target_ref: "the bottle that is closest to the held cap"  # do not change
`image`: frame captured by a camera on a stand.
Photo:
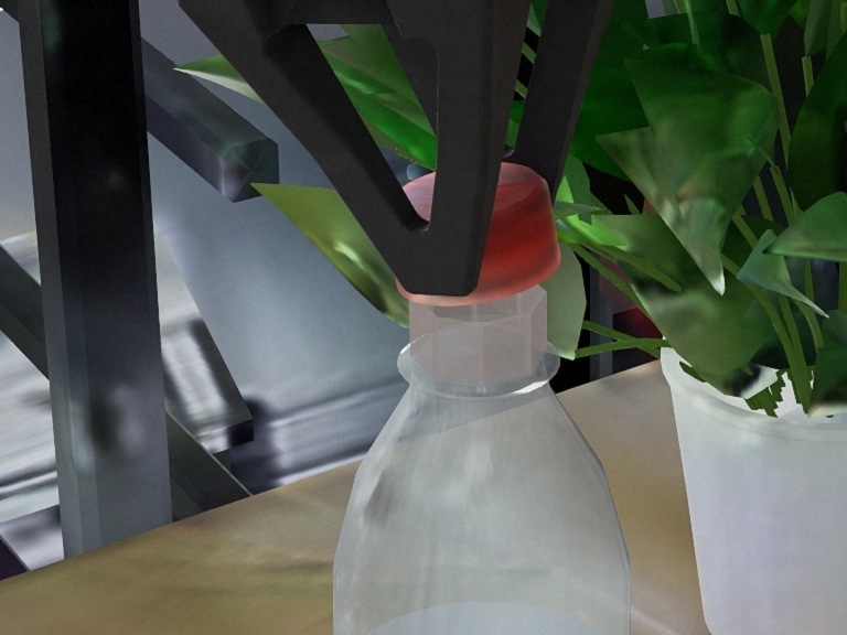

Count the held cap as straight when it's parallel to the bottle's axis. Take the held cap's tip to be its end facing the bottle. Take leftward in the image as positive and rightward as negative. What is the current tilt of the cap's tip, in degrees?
-9°
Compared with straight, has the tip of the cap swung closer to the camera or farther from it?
closer
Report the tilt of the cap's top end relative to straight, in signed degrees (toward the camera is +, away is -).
-4°
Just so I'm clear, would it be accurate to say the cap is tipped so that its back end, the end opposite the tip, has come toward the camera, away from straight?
No
